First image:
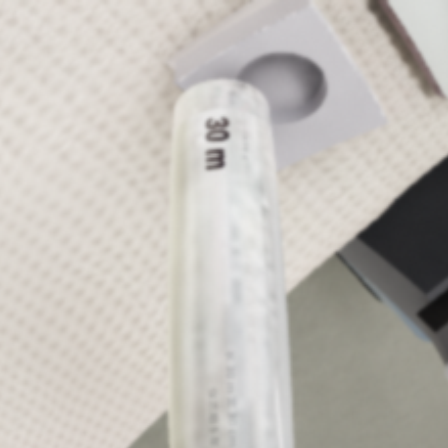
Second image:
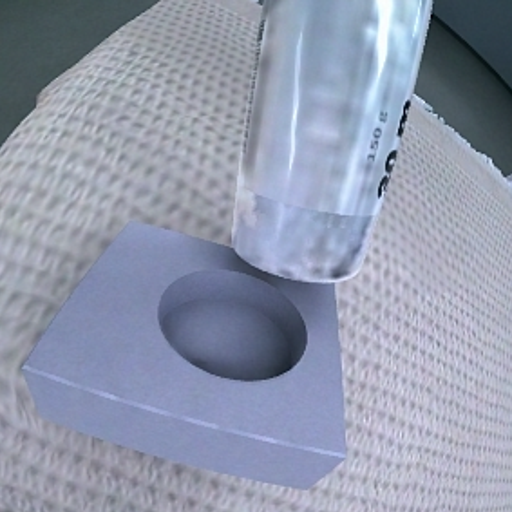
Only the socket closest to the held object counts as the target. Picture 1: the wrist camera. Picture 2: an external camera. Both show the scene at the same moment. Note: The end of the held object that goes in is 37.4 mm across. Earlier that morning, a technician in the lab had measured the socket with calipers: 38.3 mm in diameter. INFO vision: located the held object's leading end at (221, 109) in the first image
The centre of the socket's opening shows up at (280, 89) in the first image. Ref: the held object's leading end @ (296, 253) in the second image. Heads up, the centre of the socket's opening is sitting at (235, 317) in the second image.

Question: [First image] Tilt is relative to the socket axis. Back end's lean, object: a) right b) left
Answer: b
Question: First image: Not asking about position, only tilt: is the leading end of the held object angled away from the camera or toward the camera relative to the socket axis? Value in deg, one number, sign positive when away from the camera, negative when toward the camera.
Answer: -12
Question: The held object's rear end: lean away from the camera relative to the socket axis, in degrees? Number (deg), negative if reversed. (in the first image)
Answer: 12
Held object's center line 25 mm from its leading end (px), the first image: (222, 153)
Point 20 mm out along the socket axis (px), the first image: (286, 114)
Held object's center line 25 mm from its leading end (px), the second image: (314, 166)
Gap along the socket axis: 10.5 mm
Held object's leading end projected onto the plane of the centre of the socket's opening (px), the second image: (284, 281)
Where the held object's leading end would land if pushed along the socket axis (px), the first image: (220, 96)
